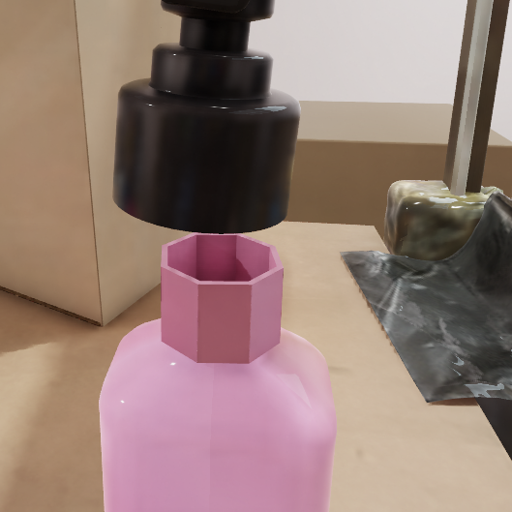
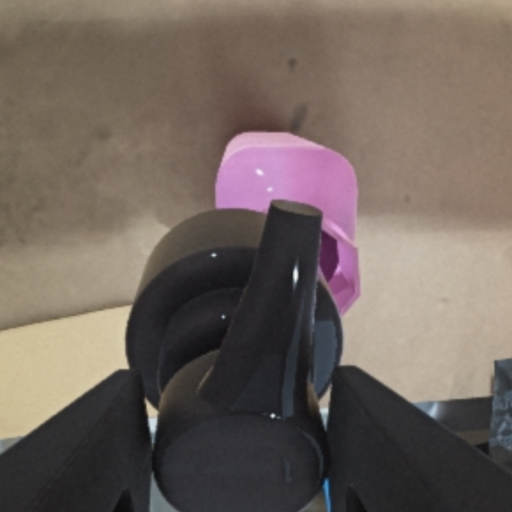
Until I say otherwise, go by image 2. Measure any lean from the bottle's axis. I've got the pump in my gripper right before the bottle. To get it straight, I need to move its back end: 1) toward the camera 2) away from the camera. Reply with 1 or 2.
1
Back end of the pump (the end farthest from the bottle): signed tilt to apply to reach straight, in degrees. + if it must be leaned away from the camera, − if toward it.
-4.5°
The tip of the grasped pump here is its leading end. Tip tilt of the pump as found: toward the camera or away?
As found, the tip is tilted 4.5° toward the camera.
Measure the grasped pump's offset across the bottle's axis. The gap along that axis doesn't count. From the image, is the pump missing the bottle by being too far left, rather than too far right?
Yes
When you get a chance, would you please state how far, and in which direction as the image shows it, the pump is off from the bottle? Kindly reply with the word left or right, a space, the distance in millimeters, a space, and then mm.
left 15 mm
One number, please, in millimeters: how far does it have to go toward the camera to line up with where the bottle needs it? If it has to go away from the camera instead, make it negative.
-7 mm
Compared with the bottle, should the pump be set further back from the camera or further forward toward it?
Further back
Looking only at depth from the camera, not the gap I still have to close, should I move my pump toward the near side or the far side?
Toward the far side.
